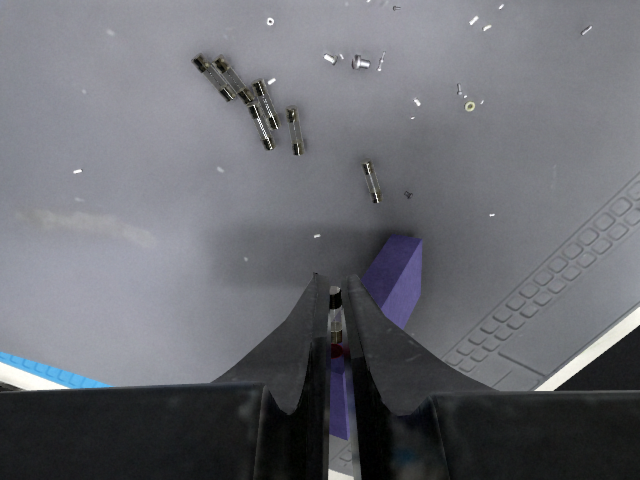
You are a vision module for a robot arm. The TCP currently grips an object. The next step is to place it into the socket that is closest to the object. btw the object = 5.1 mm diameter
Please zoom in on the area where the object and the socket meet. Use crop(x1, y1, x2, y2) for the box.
crop(240, 250, 390, 400)
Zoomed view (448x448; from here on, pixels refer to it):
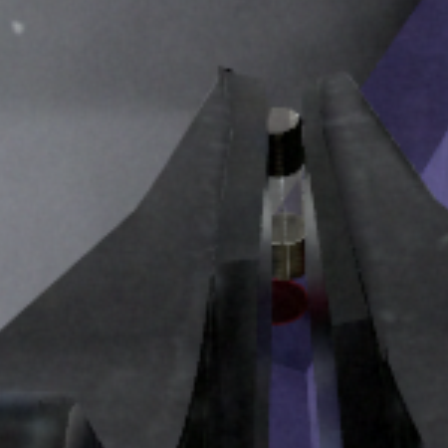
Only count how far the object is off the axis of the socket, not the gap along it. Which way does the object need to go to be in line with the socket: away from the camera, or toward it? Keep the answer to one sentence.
It needs to go away from the camera.
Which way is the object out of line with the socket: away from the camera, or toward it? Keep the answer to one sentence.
It is out of line toward the camera.
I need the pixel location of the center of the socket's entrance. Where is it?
[276, 301]
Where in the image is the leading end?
[287, 266]
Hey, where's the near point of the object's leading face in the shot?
[289, 283]
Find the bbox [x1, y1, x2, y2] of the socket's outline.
[246, 280, 306, 323]
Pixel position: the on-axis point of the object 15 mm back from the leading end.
[278, 155]
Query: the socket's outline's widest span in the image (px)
60 px
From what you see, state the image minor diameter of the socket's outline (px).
42 px
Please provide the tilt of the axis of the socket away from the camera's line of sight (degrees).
46°
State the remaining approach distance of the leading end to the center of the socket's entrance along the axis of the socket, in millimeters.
7.9 mm
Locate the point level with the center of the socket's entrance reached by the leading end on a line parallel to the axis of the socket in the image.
[291, 320]
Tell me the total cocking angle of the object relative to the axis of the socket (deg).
0°
